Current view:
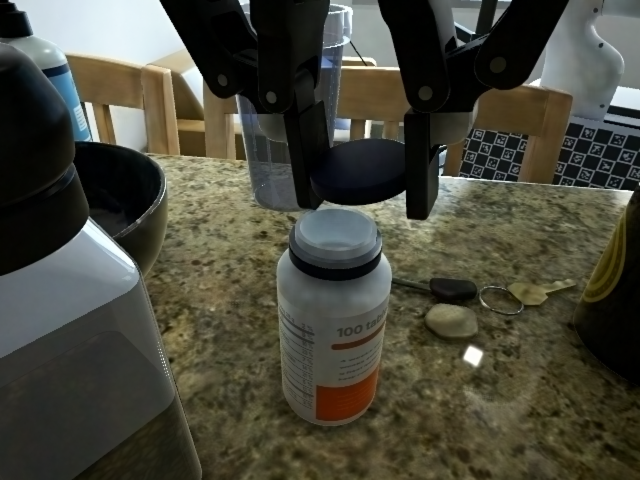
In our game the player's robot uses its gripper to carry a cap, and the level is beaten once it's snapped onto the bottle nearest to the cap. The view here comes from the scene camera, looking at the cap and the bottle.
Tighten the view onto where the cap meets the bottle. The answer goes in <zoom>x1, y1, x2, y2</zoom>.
<zoom>280, 100, 480, 300</zoom>
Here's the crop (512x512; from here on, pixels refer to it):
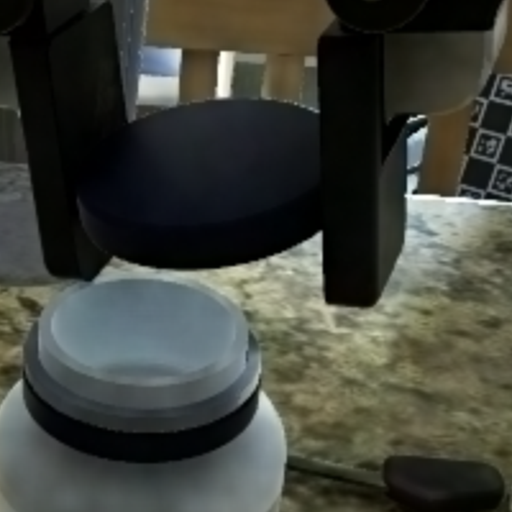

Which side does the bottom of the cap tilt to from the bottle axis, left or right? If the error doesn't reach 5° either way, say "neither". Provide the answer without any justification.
Right

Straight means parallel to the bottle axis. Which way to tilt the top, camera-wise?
Away from the camera.

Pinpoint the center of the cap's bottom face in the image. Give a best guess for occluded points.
(212, 196)

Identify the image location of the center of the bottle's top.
(143, 324)

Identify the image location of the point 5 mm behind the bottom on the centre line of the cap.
(208, 165)

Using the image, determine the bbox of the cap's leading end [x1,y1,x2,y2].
[81, 133, 349, 271]

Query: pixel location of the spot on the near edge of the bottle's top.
(136, 386)

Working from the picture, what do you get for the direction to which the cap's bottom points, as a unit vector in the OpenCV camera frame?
[0.18, 0.78, 0.60]

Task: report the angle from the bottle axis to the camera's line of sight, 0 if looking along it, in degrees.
58°

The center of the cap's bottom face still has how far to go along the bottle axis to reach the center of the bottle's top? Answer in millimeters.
22.7 mm

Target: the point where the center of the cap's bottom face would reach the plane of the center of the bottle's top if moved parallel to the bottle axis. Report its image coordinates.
(201, 328)

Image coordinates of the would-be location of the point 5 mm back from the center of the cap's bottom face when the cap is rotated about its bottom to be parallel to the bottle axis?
(215, 163)

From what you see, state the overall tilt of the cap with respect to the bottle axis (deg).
12°
